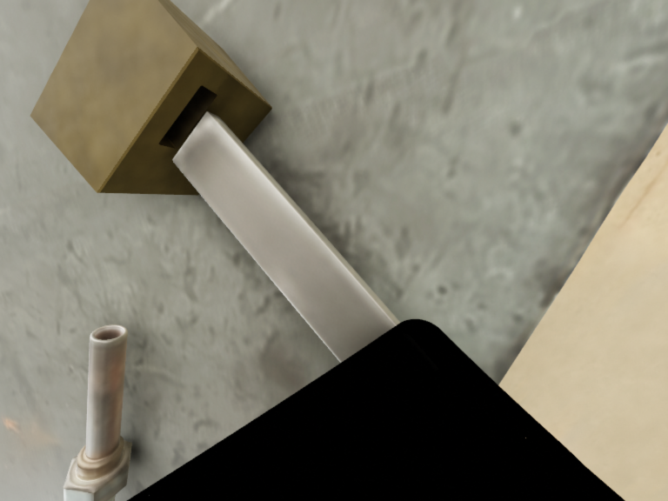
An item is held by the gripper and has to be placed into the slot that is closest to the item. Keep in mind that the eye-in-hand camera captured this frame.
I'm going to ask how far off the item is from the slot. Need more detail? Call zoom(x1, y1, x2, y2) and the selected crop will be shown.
zoom(40, 50, 330, 340)
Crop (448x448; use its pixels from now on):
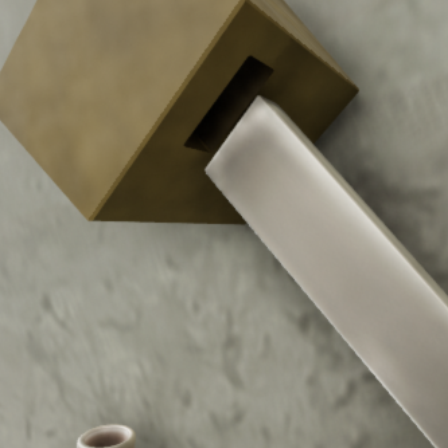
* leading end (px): [238, 135]
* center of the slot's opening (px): [228, 108]
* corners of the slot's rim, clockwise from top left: [249, 54], [274, 70], [211, 153], [182, 146]
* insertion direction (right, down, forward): [-0.65, -0.76, -0.02]
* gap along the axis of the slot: 2.0 mm
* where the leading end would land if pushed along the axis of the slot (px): [232, 128]
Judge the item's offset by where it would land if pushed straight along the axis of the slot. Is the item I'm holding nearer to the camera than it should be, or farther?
It's farther than it should be.
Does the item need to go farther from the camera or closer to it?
Closer to the camera, by 4.7 mm.
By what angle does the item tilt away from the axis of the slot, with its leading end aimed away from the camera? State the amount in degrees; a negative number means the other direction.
4
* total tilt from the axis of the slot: 4°
